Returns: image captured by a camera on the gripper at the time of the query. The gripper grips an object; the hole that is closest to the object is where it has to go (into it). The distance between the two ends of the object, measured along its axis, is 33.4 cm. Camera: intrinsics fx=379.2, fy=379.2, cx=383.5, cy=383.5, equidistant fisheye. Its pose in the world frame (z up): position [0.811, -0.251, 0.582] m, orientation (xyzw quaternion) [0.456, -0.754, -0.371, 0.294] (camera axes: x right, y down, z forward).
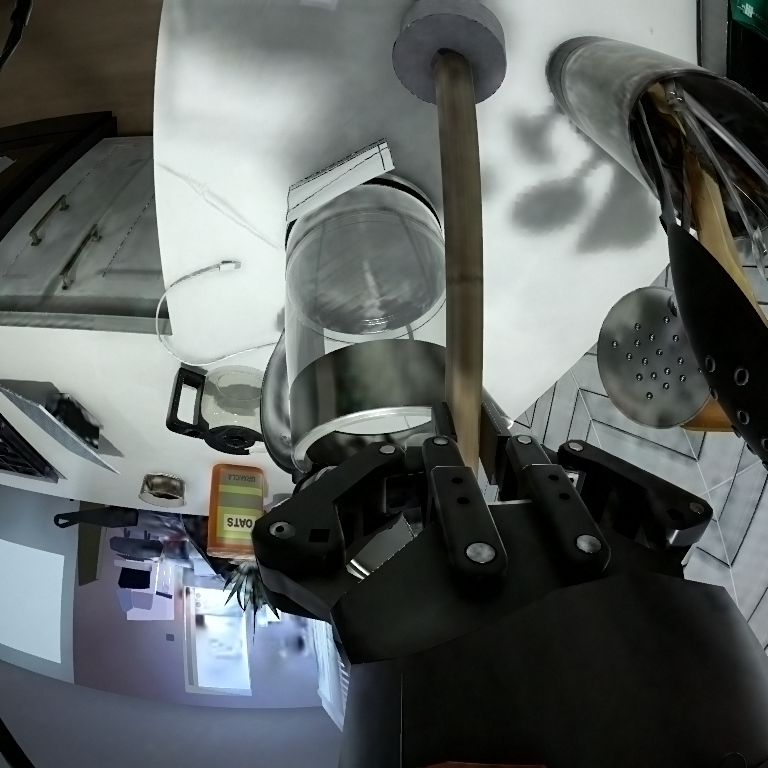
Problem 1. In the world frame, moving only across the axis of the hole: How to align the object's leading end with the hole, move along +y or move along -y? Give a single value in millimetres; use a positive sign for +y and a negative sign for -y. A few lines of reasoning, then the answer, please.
Move right ≈ -1.9 mm, along [-0.52, -0.81, 0.27]
Move to the far side ≈ 2.6 mm, along [-0.85, 0.44, -0.30]
y: -1.9 × -0.81 + 2.6 × 0.44 = 2.7 mm
=> 2.7
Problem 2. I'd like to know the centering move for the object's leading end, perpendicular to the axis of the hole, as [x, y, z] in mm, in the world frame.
[-1.2, 2.6, -1.3]
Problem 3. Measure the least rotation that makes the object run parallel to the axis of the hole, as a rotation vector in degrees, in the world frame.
[0, 19, -8]
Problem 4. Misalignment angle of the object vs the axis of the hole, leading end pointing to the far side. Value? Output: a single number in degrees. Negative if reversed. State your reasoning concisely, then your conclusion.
Leading end at (452, 62)
50 mm back along its center line: (457, 122)
If it were straight, that would be at (444, 98)
The difference has a component of 23.6 px to the far side
At about 1.57 px/mm, that's 23.6 / 1.57 = 15.0 mm
Its tail end leans asin(15.0 / 50) = 17° that way, so its leading end points to the near side
=> -17
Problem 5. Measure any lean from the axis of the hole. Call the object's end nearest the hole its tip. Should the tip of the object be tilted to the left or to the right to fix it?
The tip should be tilted to the right.
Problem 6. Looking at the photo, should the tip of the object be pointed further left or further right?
It should be pointed further right.
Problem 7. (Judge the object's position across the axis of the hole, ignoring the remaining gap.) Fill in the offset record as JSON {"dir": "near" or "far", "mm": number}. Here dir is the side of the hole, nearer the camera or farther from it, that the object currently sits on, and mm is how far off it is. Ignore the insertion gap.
{"dir": "near", "mm": 2.6}
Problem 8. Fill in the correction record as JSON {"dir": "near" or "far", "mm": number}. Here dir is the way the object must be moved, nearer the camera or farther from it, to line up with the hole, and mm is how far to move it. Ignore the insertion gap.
{"dir": "far", "mm": 2.6}
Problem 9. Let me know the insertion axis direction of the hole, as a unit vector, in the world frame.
[0.12, -0.39, -0.91]
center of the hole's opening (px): (448, 63)
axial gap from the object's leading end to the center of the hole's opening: 3.3 mm
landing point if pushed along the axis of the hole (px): (452, 60)
